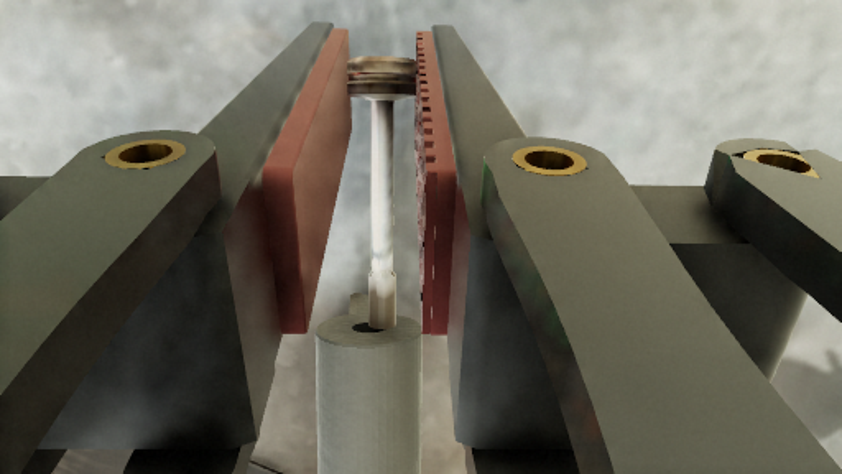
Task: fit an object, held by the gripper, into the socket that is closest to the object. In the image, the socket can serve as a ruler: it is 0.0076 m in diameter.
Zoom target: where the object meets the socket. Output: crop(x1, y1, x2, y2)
crop(320, 210, 490, 380)
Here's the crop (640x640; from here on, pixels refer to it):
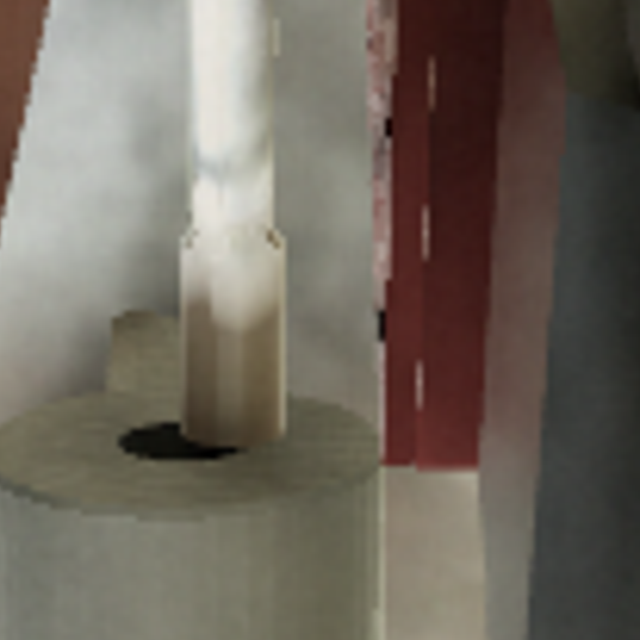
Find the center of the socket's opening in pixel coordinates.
x=183, y=441
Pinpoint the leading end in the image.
x=232, y=431
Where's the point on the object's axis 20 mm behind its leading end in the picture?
x=232, y=86
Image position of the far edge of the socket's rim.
x=184, y=421
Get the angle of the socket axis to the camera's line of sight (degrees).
72 degrees
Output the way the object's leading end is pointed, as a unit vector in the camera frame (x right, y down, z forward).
[-0.01, 0.99, 0.17]
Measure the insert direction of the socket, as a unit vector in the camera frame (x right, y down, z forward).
[-0.01, 0.99, 0.16]
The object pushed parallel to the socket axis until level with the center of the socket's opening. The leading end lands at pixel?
x=232, y=451
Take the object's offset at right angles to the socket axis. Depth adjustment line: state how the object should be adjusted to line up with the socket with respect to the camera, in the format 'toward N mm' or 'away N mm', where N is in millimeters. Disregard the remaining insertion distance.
away 2.1 mm
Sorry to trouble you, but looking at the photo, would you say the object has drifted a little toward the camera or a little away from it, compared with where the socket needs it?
toward
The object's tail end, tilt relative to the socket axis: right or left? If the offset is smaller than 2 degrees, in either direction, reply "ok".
ok
